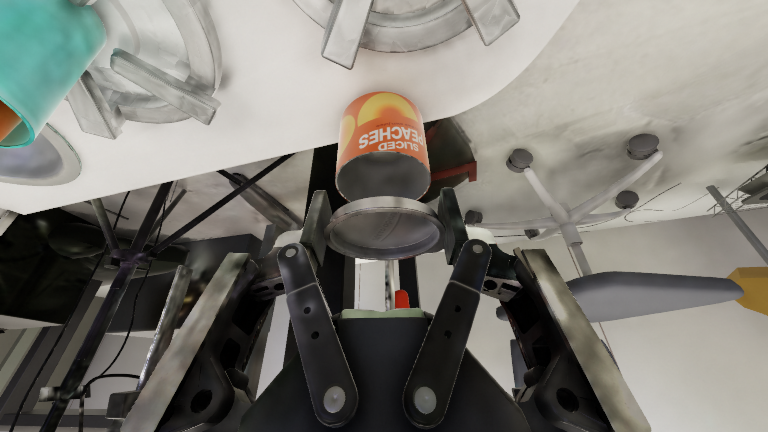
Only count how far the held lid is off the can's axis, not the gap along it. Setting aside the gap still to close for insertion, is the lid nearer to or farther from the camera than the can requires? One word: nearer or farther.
nearer
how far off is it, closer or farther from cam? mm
closer, 11 mm
